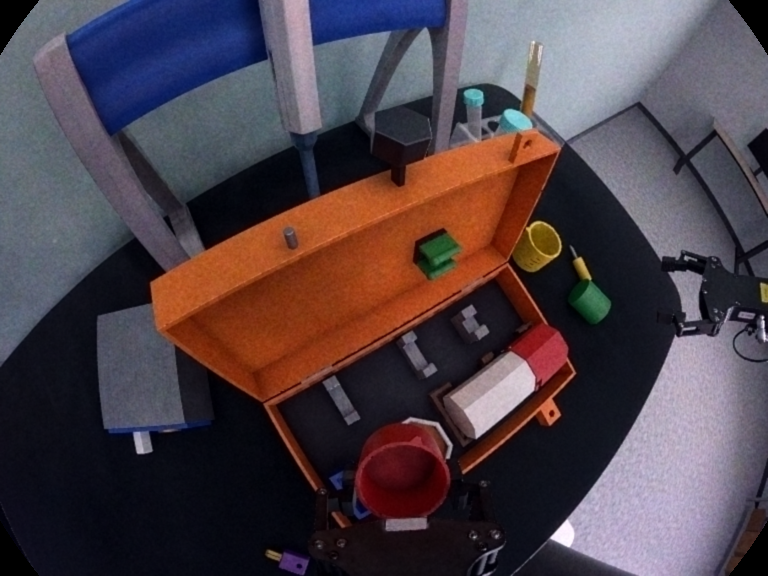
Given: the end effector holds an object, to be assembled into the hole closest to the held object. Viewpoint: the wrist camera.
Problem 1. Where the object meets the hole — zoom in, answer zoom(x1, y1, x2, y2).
zoom(310, 350, 500, 540)
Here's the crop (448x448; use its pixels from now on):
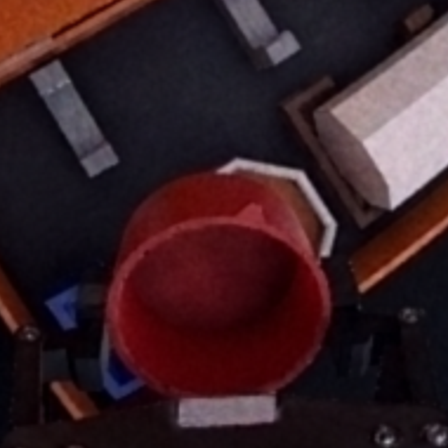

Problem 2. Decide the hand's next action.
Swing the object's tail end 9.0 degrees right and 10.2 degrees up in the image, pivoting on its leading end. Shift the object 27.0 mm right and 8.6 mm down in the image. Then guide it straight in.

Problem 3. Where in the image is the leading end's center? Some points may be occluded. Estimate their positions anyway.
(213, 257)

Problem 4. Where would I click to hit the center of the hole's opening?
(251, 245)

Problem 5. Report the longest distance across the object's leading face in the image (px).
185 px

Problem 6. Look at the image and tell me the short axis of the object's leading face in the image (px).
162 px

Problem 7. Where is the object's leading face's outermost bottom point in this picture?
(212, 336)

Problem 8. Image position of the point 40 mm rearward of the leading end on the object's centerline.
(218, 313)

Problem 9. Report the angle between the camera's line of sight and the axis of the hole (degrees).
17.5 degrees

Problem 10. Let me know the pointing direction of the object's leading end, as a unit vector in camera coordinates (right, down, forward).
[0.02, 0.17, 0.98]

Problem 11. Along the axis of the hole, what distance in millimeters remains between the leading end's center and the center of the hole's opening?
Can't tell exactly at this size: roughly 44 to 75 mm. A closer look would settle it.

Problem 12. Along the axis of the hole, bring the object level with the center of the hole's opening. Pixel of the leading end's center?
(182, 227)
